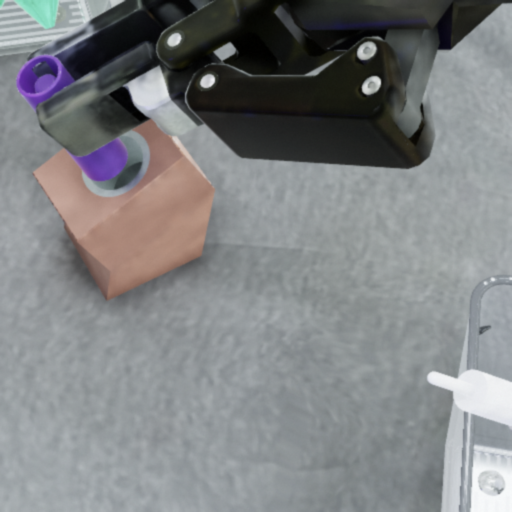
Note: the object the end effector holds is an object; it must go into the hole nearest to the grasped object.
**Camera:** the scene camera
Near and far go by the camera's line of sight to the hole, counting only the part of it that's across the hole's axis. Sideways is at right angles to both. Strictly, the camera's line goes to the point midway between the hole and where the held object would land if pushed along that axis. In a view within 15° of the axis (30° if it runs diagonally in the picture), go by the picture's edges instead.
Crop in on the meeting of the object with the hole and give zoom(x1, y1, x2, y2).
zoom(0, 50, 200, 250)
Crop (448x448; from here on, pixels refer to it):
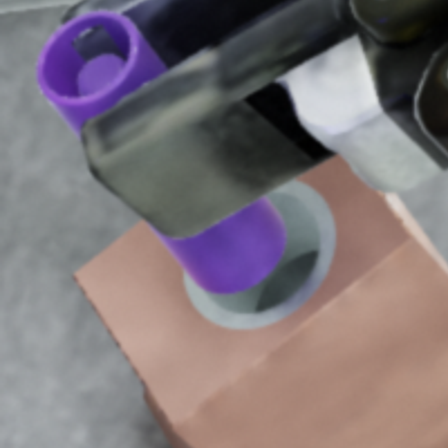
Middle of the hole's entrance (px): (259, 252)
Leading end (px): (237, 248)
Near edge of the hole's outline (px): (297, 291)
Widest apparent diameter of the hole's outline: 134 px
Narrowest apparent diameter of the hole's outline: 107 px
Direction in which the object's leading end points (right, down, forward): [0.34, 0.47, 0.81]
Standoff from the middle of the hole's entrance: 5.3 mm
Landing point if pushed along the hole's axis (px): (254, 265)
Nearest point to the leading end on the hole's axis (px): (241, 235)
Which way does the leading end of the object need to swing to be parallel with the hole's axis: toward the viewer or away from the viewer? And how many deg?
Away, 3 degrees
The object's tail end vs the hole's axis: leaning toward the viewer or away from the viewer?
Away
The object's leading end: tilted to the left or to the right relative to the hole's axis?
Left
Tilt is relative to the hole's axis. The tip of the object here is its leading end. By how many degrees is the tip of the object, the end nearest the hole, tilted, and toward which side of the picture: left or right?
4° to the left
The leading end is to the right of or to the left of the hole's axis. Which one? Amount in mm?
Left, 1.6 mm
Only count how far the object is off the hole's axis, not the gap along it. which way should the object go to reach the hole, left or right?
right
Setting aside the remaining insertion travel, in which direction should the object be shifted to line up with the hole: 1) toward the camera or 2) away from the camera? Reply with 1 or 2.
2
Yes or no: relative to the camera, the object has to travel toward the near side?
No
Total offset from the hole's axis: 1.9 mm
